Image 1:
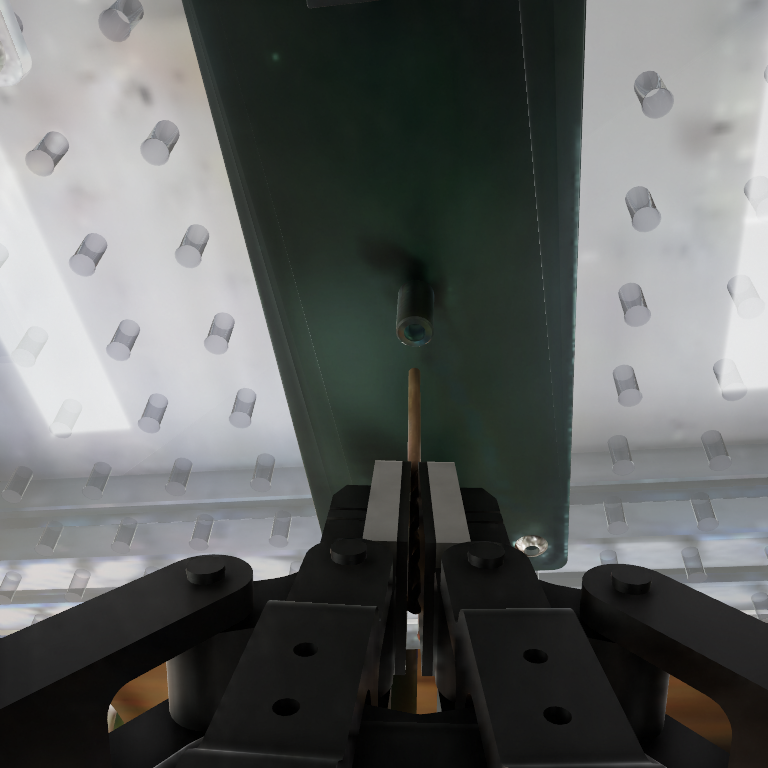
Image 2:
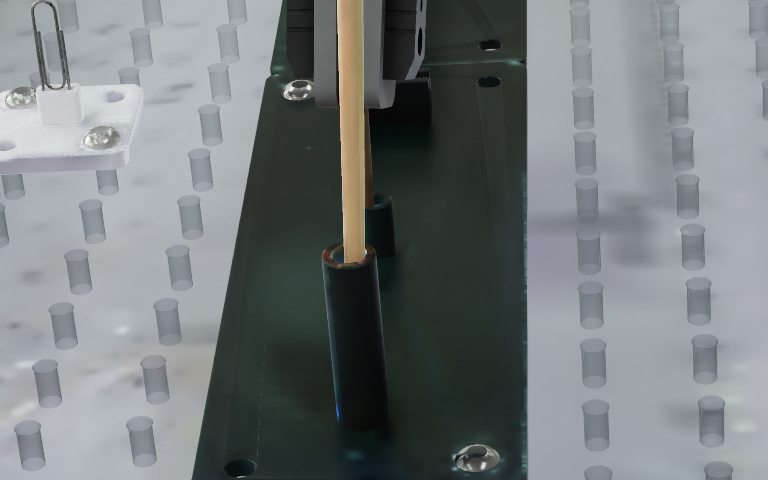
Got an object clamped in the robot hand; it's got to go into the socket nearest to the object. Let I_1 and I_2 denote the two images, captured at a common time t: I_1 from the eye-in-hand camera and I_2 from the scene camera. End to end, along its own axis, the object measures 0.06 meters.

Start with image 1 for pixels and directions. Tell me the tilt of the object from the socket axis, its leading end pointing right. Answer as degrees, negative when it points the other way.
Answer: -1

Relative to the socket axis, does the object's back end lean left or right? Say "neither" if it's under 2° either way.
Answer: neither

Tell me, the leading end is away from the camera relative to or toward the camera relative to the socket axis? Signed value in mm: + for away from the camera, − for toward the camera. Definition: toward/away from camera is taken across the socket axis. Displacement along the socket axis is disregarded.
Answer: 8.1

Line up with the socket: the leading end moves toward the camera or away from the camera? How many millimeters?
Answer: toward, 8.1 mm

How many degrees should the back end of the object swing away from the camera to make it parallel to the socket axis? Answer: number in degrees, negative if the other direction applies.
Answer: 0
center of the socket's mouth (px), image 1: (414, 332)
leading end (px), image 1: (414, 371)
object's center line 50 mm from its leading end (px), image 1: (413, 562)
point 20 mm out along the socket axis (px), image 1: (412, 395)
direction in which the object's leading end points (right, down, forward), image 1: [0.03, -0.65, 0.76]
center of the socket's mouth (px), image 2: (375, 199)
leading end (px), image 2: (369, 206)
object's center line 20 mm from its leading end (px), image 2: (364, 130)
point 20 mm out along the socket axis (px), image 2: (368, 124)
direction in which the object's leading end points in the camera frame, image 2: [0.05, 0.86, 0.50]
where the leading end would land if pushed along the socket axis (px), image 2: (370, 216)
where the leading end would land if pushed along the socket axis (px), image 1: (414, 363)

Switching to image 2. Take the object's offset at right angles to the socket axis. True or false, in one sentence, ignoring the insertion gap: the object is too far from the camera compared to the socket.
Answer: False, it is not too far from the camera.

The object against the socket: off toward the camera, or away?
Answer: toward the camera
